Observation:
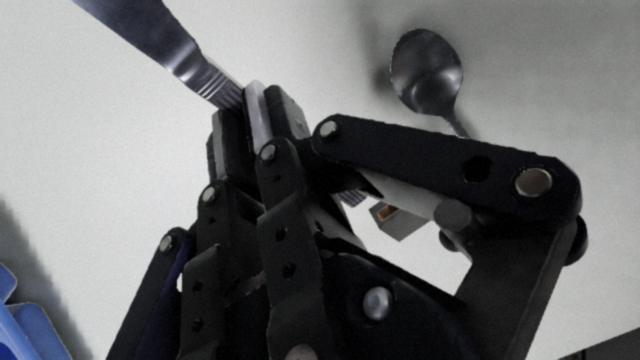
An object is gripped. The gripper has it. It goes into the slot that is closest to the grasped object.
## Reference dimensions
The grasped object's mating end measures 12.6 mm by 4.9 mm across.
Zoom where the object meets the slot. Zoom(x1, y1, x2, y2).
zoom(330, 160, 430, 260)
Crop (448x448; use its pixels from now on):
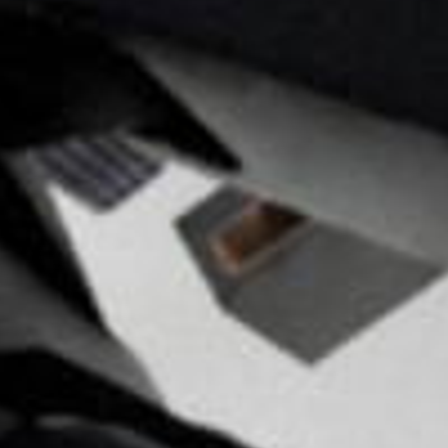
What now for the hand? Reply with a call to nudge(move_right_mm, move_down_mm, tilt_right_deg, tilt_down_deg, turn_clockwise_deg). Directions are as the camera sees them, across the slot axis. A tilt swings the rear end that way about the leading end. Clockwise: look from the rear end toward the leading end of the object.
nudge(5.5, -3.5, -1, 1, 1)
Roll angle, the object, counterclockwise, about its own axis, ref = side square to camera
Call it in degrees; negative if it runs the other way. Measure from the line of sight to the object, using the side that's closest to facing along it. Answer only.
-17
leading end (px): (129, 180)
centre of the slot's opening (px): (265, 224)
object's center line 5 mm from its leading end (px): (111, 166)
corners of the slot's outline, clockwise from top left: (213, 235), (294, 177), (318, 212), (235, 271)
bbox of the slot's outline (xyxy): [213, 177, 318, 271]
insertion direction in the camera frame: [0.54, 0.38, 0.75]
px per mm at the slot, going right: 6.7
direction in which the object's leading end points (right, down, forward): [0.53, 0.40, 0.75]
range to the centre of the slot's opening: 23.6 cm
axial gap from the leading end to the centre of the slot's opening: 31.8 mm
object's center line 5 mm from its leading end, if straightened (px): (111, 166)
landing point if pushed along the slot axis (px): (231, 255)
